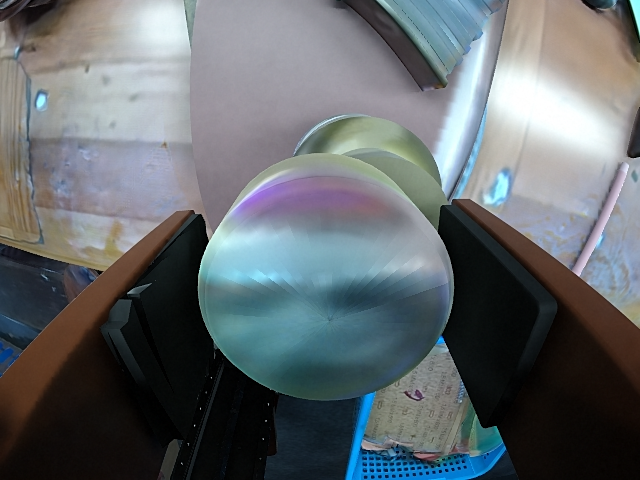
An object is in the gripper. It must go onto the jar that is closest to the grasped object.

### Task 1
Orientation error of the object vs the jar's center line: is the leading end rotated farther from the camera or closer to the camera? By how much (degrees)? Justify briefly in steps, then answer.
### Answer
If it were straight, the object would be seen about 26° from end-on
It's seen about 27° from end-on
Its back end leans 27 - 26 = 1° farther from the camera, so its leading end points closer to the camera
Final answer: 1 degree closer
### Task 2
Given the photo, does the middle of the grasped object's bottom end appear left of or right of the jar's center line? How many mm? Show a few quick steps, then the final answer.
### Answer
Leading end at [323, 259], jar at [381, 229]
Gap along the axis ≈ 10.2 mm
Pushed straight on, it lands at [323, 242]
Its miss has a component of 60.0 px left
Scale that way ≈ 3.89 px/mm
Offset = 60.0 / 3.89 = 15.4 mm
Final answer: 15.4 mm left
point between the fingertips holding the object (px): [325, 263]
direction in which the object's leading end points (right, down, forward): [-0.02, -0.40, 0.92]
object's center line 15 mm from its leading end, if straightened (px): [324, 294]
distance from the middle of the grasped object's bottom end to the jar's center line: 15.4 mm
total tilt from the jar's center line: 2 degrees
